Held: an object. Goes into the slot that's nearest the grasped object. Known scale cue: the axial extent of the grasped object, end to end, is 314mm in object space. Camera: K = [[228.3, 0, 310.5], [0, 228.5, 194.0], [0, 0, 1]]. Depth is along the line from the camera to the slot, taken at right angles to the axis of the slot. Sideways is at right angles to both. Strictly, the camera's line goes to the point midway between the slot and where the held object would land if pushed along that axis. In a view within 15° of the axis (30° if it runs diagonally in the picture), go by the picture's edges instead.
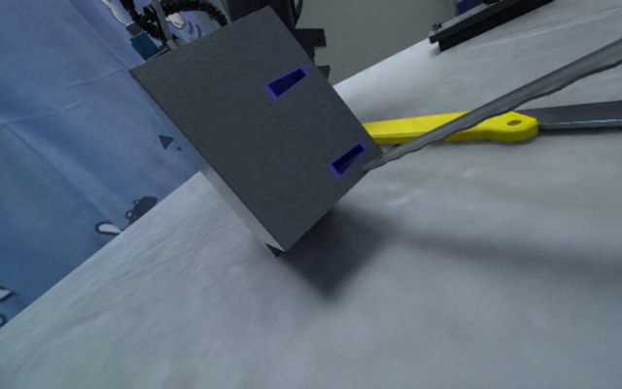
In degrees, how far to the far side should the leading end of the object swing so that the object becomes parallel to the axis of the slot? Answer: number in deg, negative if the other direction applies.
12
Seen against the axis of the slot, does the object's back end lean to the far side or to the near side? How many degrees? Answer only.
Far side, 12°
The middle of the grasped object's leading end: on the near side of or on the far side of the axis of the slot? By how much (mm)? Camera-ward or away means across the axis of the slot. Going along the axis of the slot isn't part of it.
Far side, 3 mm
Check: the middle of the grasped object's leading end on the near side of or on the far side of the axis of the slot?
Far side
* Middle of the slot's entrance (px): (350, 158)
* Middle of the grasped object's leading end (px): (364, 167)
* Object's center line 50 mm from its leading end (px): (558, 78)
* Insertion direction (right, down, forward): [-0.31, 0.14, 0.94]
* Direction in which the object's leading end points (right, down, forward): [-0.48, 0.21, 0.85]
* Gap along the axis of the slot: 1 mm
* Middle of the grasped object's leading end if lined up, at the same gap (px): (351, 158)
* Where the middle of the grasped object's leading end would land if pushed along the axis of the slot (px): (363, 167)
